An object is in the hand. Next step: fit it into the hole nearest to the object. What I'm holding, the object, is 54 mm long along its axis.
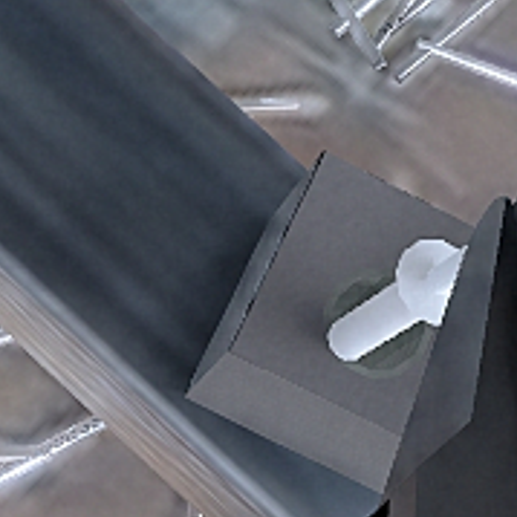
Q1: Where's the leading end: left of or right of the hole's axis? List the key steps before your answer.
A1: Leading end at (347, 339), hole at (378, 322)
Gap along the axis ≈ 1.6 mm
Pushed straight in, it lands at (344, 341)
Its miss has a component of 33.5 px left
Scale that way ≈ 8.48 px/mm
Offset = 33.5 / 8.48 = 4.0 mm
Answer: left
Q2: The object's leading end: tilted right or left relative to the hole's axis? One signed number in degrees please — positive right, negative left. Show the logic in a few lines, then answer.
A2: Leading end at (347, 339)
20 mm back along its center line: (419, 292)
If it were straight, that would be at (393, 303)
The difference has a component of 27.0 px right
At about 9.42 px/mm, that's 27.0 / 9.42 = 2.9 mm
Its back end leans asin(2.9 / 20) = 8° that way, so its leading end points left
Answer: -8
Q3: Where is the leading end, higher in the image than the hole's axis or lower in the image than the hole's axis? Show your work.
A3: Leading end at (347, 339), hole at (378, 322)
Gap along the axis ≈ 1.6 mm
Pushed straight in, it lands at (344, 341)
Its miss has a component of 21.5 px down in the image
Scale that way ≈ 8.7 px/mm
Offset = 21.5 / 8.7 = 2.5 mm
Answer: lower
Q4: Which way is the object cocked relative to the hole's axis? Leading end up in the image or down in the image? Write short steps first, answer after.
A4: Leading end at (347, 339)
20 mm back along its center line: (419, 292)
If it were straight, that would be at (393, 303)
The difference has a component of 13.5 px up in the image
At about 9.65 px/mm, that's 13.5 / 9.65 = 1.4 mm
Its back end leans asin(1.4 / 20) = 4° that way, so its leading end points down in the image
Answer: down
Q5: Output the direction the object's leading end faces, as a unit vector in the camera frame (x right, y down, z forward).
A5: [-0.40, 0.39, 0.83]
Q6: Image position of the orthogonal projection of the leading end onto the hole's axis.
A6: (381, 319)
